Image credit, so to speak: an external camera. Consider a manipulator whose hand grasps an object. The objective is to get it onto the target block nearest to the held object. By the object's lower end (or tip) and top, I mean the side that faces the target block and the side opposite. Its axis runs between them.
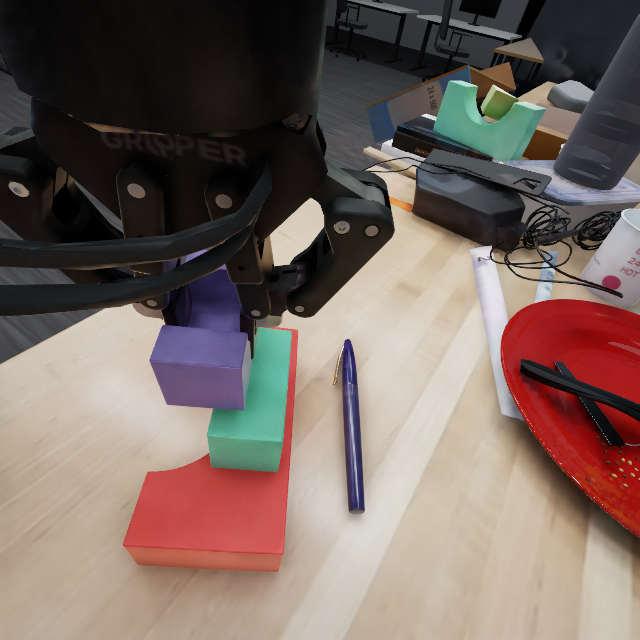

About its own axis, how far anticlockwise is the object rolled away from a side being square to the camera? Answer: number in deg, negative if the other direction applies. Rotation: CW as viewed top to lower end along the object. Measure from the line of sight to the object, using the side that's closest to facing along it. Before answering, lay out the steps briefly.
Across its lower end, its midline runs from [185, 342] to [254, 348]
Square to the camera, that would run from [184, 349] to [254, 341]
So it's rolled about 15° clockwise
So: -15

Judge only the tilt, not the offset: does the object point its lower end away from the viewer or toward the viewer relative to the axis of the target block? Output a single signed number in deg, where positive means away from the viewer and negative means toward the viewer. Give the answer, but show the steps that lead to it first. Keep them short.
If it were straight, the object would be seen about 41° from end-on
It's seen about 36° from end-on
Its top leans 41 - 36 = 5° toward the viewer, so its lower end points away from the viewer
So: 5

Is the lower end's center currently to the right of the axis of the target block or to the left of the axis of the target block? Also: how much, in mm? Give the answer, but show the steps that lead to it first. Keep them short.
Lower end at [220, 345], target block at [255, 375]
Gap along the axis ≈ 9.2 mm
Pushed straight on, it lands at [220, 356]
Its miss has a component of 34.1 px to the left
Scale that way ≈ 1.83 px/mm
Offset = 34.1 / 1.83 = 18.6 mm
So: Left, 18.6 mm

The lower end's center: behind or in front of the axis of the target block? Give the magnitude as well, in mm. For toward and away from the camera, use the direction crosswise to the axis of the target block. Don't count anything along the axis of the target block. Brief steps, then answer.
Lower end at [220, 345], target block at [255, 375]
Gap along the axis ≈ 9.2 mm
Pushed straight on, it lands at [220, 356]
Its miss has a component of 20.7 px away from the viewer
Scale that way ≈ 1.41 px/mm
Offset = 20.7 / 1.41 = 14.7 mm
So: Behind, 14.7 mm
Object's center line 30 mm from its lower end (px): [216, 309]
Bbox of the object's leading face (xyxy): [166, 292, 261, 411]
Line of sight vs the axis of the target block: 37°
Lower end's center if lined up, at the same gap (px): [255, 364]
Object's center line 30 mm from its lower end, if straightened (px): [217, 305]
